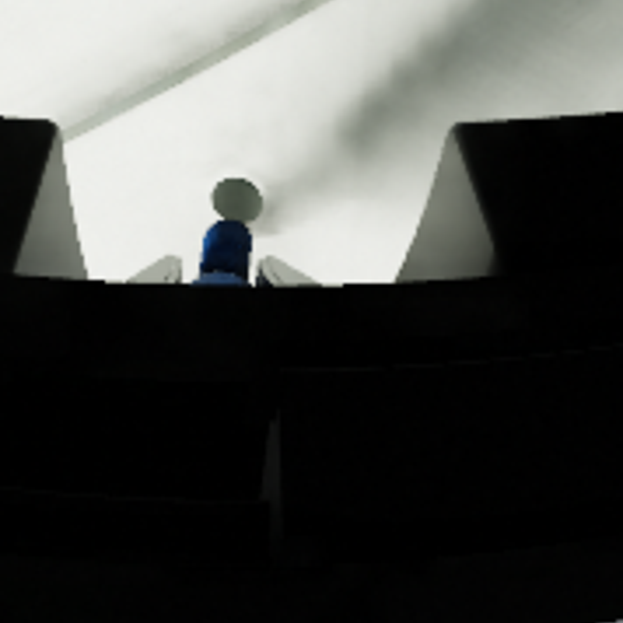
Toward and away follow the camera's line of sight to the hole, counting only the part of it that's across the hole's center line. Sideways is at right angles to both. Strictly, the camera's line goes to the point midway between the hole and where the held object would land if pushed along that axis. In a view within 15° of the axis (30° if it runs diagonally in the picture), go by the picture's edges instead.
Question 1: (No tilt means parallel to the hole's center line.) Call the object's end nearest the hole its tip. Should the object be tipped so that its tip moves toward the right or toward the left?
Its tip should move toward the right.

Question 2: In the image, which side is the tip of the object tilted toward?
Left

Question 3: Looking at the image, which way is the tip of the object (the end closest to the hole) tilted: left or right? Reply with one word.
left

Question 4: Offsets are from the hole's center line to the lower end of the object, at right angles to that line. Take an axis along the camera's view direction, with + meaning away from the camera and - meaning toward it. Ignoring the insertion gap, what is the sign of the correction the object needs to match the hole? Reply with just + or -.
-
